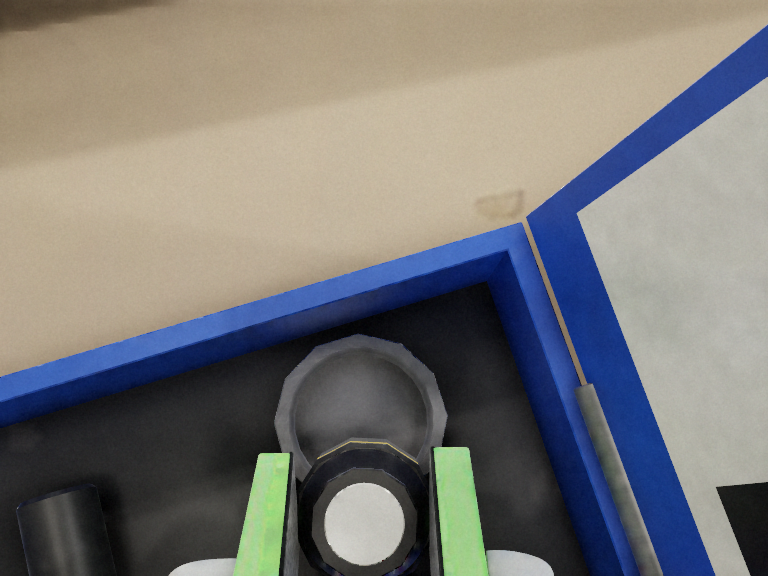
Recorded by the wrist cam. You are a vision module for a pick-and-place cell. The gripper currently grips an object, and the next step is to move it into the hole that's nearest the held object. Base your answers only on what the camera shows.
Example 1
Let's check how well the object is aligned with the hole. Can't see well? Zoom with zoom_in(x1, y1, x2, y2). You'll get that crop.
zoom_in(190, 236, 530, 576)
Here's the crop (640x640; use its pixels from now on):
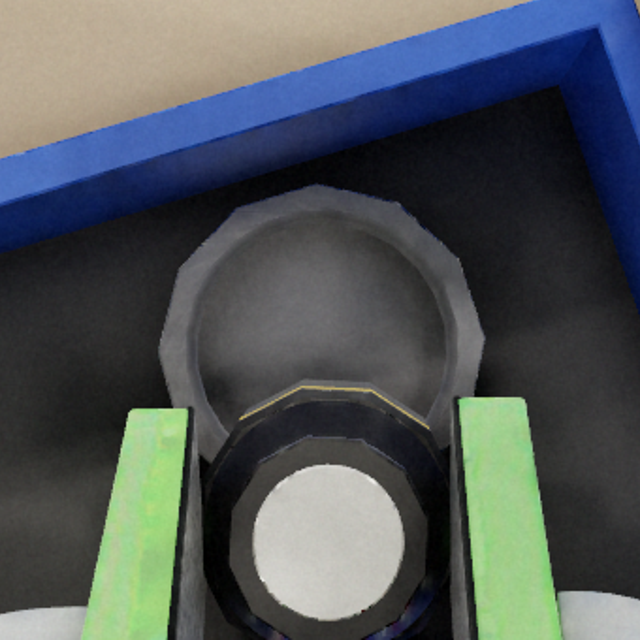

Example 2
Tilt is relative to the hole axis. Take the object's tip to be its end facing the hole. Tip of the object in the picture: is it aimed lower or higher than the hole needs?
higher

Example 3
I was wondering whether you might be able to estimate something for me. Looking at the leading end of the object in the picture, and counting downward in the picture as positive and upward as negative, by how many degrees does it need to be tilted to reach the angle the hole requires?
+6°

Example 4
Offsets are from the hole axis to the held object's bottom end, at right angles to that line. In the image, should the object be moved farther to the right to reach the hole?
No

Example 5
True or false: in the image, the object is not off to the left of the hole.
True

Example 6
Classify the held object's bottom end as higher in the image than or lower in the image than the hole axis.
lower

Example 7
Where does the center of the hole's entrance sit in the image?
(322, 345)

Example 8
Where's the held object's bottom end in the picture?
(331, 502)

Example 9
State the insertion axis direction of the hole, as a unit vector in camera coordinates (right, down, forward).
[-0.03, 0.22, 0.97]

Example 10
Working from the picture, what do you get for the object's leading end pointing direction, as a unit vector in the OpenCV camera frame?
[-0.01, 0.12, 0.99]
